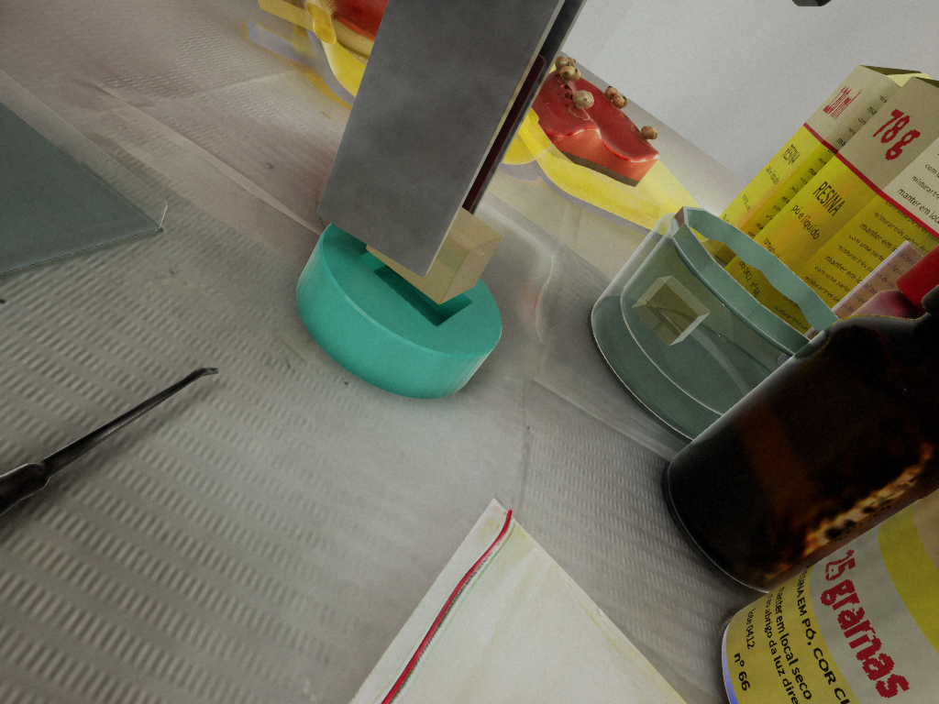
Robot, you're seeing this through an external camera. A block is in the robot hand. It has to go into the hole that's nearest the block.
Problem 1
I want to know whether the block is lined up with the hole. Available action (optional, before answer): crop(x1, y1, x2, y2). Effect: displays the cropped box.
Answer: crop(280, 180, 490, 390)
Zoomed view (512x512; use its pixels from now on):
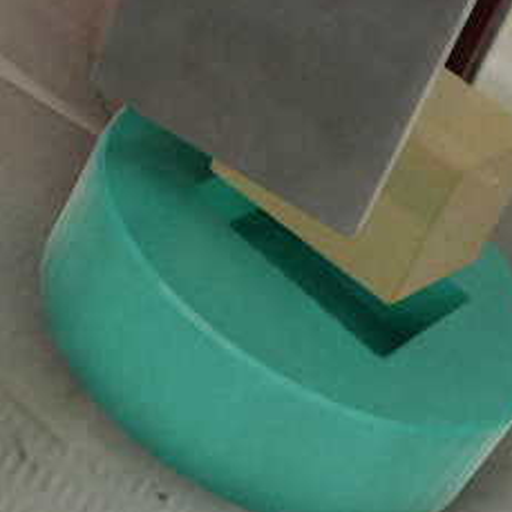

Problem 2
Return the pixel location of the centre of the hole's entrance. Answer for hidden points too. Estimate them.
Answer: [335, 246]

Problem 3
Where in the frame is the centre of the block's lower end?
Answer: [345, 217]

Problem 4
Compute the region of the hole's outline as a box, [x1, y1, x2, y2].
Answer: [186, 146, 471, 359]

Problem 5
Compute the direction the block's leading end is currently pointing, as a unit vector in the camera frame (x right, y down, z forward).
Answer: [-0.44, 0.73, 0.52]

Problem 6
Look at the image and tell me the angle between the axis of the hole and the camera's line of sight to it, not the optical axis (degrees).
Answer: 60

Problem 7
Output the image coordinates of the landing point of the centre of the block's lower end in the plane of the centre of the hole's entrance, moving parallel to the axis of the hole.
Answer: [326, 246]

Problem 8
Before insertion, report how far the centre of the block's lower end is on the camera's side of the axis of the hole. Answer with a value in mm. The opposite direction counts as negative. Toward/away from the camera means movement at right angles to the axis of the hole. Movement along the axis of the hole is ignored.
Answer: 1

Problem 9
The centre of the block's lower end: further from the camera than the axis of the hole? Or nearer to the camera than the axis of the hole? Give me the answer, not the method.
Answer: nearer

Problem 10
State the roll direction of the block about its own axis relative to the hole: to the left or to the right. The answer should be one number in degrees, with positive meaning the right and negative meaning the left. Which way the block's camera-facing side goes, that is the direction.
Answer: -2

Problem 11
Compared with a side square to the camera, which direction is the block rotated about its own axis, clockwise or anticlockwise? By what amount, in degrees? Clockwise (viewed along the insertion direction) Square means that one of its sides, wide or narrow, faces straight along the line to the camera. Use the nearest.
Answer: 21° clockwise

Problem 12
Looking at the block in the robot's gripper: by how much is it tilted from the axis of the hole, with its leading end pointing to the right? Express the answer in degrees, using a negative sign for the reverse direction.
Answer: 6

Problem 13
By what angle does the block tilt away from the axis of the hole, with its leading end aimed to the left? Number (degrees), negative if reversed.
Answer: -6
